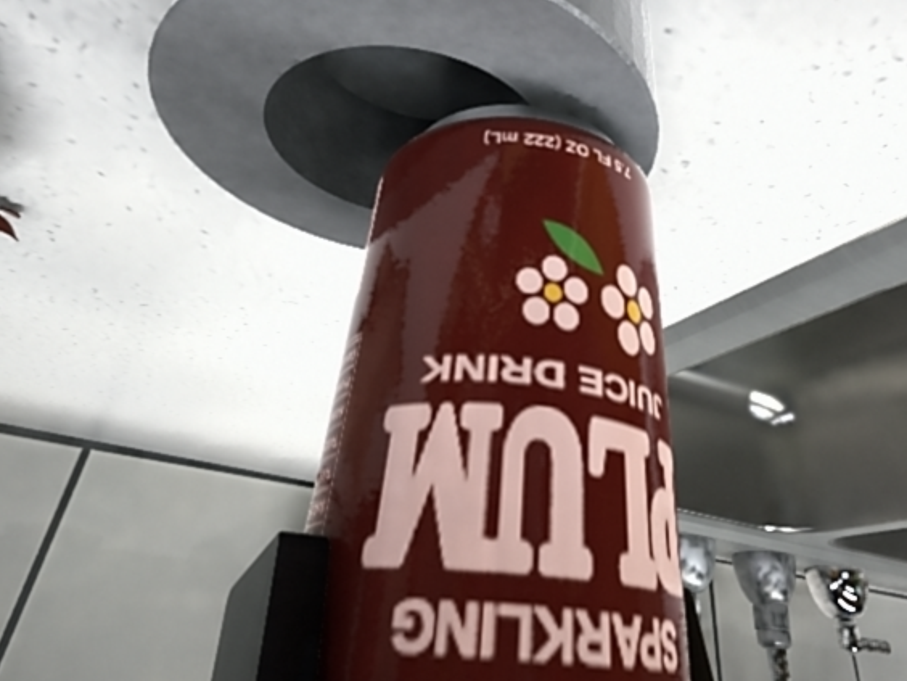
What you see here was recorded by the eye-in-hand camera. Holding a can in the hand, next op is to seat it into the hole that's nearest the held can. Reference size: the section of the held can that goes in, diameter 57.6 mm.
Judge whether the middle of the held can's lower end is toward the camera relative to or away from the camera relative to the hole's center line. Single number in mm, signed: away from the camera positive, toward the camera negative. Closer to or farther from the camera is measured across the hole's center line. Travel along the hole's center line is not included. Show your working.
Leading end at (517, 167), hole at (407, 144)
Gap along the axis ≈ 1.6 mm
Pushed straight in, it lands at (518, 161)
Its miss has a component of 2.0 px away from the camera
Scale that way ≈ 2.62 px/mm
Offset = 2.0 / 2.62 = 0.8 mm
So: 0.8
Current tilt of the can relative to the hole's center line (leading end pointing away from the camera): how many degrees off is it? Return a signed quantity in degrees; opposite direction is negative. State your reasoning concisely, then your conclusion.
Leading end at (517, 167)
50 mm back along its center line: (500, 410)
If it were straight, that would be at (499, 407)
The difference has a component of 2.8 px away from the camera
At about 1.87 px/mm, that's 2.8 / 1.87 = 1.5 mm
Its rear end leans asin(1.5 / 50) = 2° that way, so its leading end points toward the camera
So: -2
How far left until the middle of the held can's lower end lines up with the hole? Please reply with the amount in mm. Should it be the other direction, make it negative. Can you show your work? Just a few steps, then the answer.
Leading end at (517, 167), hole at (407, 144)
Gap along the axis ≈ 1.6 mm
Pushed straight in, it lands at (518, 161)
Its miss has a component of 111.8 px right
Scale that way ≈ 4.55 px/mm
Offset = 111.8 / 4.55 = 24.6 mm
So: 24.6
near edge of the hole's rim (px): (411, 47)
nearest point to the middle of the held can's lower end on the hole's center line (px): (406, 150)
